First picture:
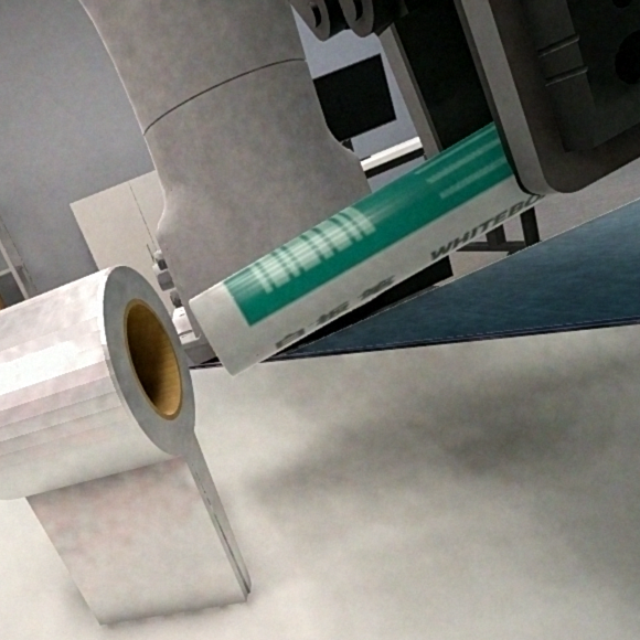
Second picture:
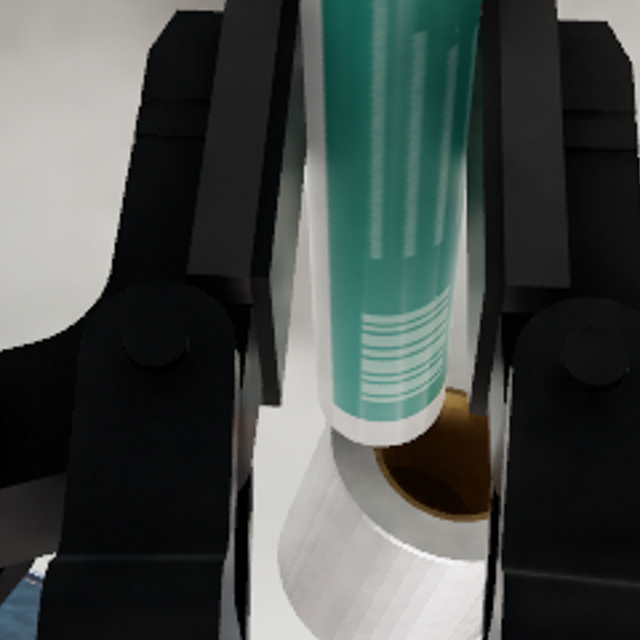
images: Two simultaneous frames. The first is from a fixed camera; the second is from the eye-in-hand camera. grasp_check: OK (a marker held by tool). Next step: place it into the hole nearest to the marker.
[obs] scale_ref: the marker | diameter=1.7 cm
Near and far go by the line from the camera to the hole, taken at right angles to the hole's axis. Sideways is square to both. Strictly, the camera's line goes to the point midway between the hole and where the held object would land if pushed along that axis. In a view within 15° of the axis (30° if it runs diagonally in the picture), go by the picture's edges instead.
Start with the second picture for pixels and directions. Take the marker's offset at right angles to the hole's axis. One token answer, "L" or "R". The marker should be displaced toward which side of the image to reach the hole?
R
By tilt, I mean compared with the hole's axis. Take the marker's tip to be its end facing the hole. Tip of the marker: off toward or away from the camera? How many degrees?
Away, 13°
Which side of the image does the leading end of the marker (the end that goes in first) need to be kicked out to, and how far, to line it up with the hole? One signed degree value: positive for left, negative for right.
10°
